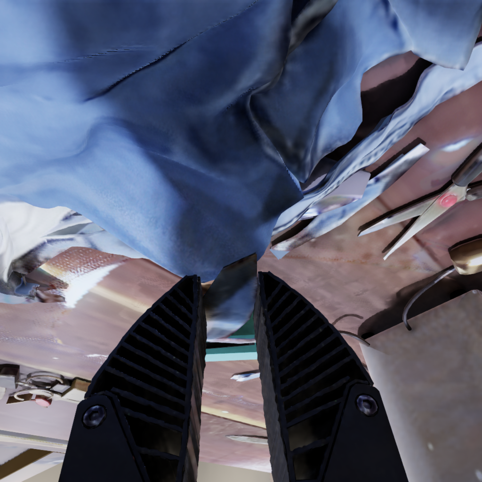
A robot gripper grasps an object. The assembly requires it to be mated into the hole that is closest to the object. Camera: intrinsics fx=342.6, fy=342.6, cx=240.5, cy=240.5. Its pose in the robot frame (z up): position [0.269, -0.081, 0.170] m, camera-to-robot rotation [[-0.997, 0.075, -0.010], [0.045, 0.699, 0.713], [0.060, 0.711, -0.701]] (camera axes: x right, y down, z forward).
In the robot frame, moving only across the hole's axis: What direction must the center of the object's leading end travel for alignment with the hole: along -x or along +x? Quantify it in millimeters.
+x, 18 mm

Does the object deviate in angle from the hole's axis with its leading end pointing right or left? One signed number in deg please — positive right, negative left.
-1

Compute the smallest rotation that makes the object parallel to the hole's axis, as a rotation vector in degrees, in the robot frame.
[2, 0, 1]

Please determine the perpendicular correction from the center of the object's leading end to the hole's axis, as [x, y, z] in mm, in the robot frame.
[17.7, -2.1, -7.1]

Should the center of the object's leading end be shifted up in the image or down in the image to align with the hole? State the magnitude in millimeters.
up, 6 mm

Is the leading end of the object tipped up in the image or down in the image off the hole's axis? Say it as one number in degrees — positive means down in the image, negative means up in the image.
-1

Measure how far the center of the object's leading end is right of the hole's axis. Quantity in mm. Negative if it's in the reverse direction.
18

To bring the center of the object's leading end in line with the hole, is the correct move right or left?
left
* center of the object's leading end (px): [243, 342]
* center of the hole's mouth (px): [219, 344]
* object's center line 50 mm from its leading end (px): [244, 323]
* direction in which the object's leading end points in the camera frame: [0.01, 0.44, 0.90]
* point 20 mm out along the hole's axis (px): [217, 338]
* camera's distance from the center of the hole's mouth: 25.9 cm

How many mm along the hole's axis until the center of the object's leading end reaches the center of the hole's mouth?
Unclear when looking along the axis: probably 22 to 49 mm. A side view would help.
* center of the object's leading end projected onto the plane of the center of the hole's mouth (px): [244, 353]
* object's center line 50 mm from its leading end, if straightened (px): [242, 321]
